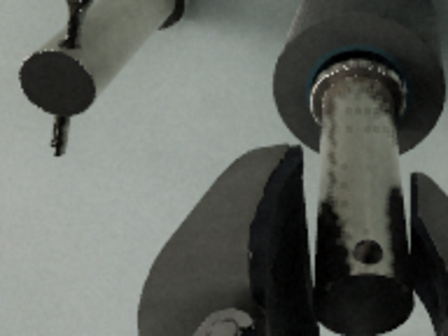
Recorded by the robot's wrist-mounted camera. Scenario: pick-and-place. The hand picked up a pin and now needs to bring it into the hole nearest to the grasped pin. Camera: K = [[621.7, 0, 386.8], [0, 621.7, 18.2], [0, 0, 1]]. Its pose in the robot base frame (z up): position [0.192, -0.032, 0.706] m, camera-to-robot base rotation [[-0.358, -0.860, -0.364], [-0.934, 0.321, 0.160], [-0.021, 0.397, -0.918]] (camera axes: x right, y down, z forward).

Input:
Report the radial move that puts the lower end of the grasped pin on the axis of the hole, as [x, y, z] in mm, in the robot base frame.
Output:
[-1.6, 0.7, 0.0]
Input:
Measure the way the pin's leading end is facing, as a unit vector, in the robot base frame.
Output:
[0.15, 0.03, -0.99]
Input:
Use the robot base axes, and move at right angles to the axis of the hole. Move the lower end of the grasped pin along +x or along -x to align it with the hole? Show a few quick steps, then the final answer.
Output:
Move right ≈ 0.1 mm, along [-0.47, -0.88, 0.00]
Move farther from the camera ≈ 1.8 mm, along [-0.88, 0.47, 0.00]
x: 0.1 × -0.47 + 1.8 × -0.88 = -1.6 mm
Final answer: -x
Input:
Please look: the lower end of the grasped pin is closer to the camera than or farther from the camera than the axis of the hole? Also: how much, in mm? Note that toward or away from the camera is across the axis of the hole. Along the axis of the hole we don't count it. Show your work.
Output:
Leading end at (357, 97), hole at (358, 92)
Gap along the axis ≈ 5.5 mm
Pushed straight in, it lands at (358, 87)
Its miss has a component of 5.3 px closer to the camera
Scale that way ≈ 3.02 px/mm
Offset = 5.3 / 3.02 = 1.8 mm
Final answer: Closer, 1.8 mm
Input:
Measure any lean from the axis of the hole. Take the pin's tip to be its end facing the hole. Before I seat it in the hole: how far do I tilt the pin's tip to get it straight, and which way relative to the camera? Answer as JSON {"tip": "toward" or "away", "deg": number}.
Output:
{"tip": "away", "deg": 7}
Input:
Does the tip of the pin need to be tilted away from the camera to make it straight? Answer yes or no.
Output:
yes
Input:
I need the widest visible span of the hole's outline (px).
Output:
95 px
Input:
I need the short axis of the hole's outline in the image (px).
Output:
82 px
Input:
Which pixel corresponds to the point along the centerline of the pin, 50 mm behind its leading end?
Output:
(362, 244)
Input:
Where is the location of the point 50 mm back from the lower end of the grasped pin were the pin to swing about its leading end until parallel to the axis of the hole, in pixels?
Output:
(342, 222)
